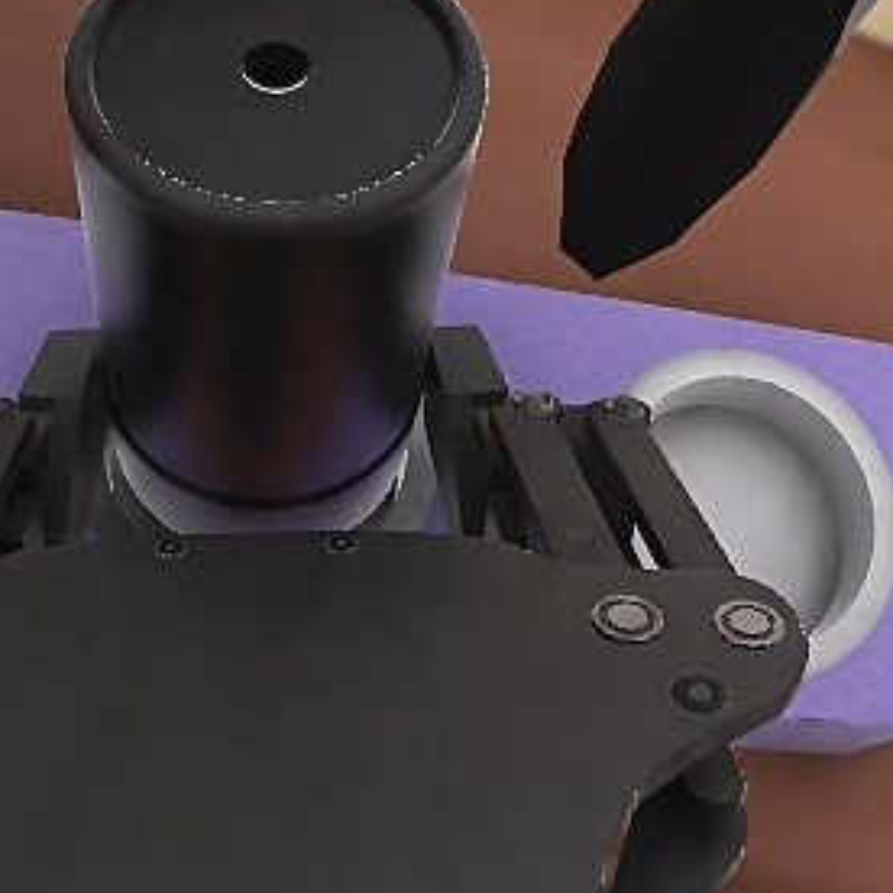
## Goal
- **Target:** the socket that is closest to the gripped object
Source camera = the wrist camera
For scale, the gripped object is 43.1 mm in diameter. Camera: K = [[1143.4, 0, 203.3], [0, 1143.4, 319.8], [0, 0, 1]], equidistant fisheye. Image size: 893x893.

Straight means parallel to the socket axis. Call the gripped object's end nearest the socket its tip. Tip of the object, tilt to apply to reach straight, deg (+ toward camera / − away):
-3°
